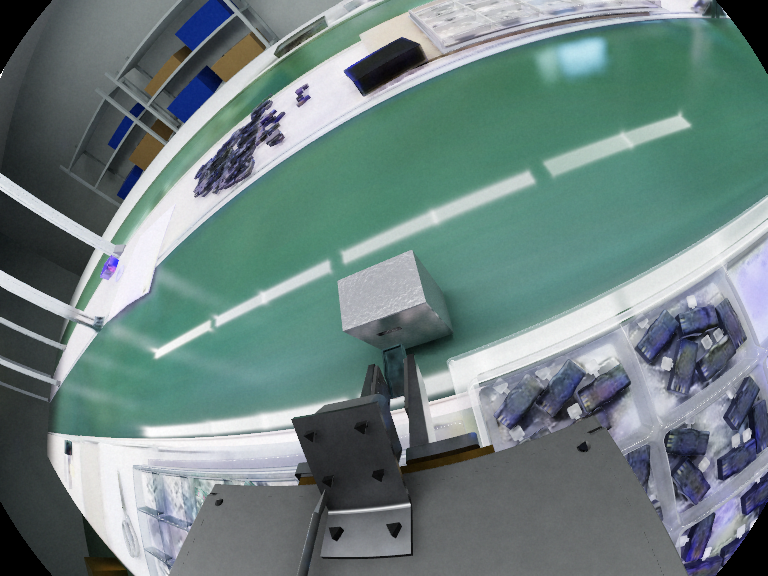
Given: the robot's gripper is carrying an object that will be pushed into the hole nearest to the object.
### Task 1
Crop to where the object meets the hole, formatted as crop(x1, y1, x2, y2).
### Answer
crop(330, 310, 440, 420)
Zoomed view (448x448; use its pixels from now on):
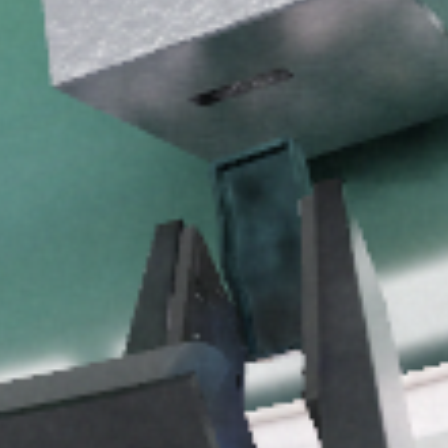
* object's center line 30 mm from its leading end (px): [291, 334]
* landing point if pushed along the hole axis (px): [243, 91]
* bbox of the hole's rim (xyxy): [187, 67, 295, 107]
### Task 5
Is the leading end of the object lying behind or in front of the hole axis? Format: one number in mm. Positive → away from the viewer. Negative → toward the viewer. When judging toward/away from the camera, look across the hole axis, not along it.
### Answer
1.7
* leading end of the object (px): [255, 151]
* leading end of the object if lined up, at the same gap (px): [252, 148]
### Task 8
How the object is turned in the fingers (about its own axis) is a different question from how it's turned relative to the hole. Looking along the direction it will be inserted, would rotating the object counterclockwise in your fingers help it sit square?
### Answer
No
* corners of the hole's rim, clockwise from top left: [187, 98], [282, 67], [295, 76], [202, 107]
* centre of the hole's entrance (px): [241, 87]
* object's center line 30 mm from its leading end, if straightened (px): [289, 335]
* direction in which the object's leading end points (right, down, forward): [-0.17, -0.85, 0.50]
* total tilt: 1°
